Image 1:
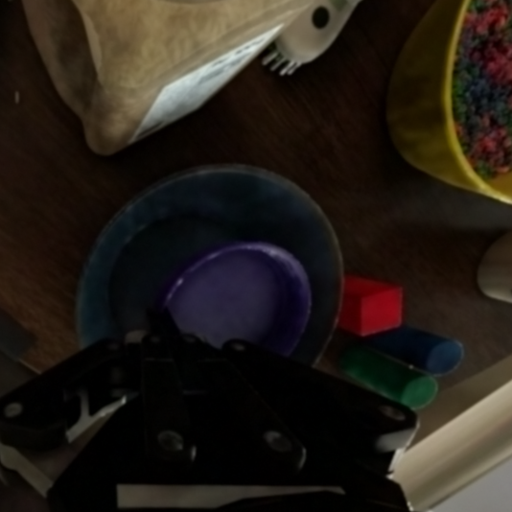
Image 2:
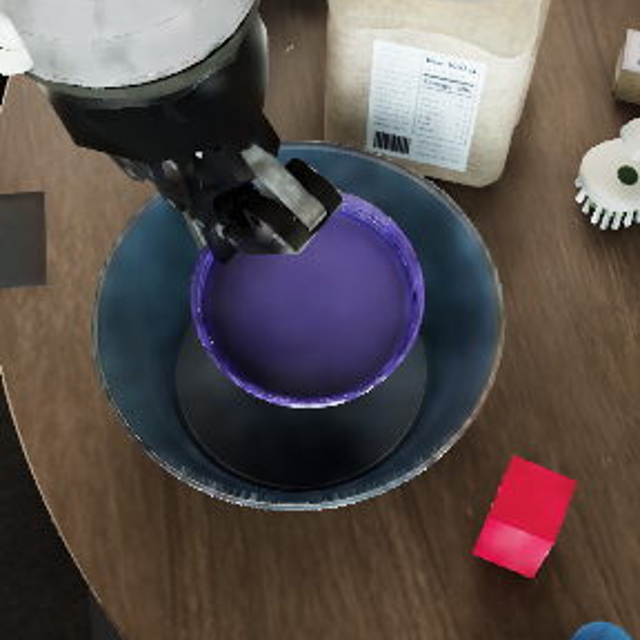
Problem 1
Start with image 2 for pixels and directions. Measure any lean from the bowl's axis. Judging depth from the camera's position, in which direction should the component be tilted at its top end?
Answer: Away from the camera's position

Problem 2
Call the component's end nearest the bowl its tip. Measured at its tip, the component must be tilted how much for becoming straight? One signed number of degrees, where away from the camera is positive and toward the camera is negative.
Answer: -9°

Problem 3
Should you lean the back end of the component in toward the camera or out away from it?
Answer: away

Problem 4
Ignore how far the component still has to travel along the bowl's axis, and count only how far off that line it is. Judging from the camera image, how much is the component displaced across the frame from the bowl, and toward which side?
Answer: 3 mm toward the right

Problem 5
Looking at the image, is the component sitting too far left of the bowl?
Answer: No
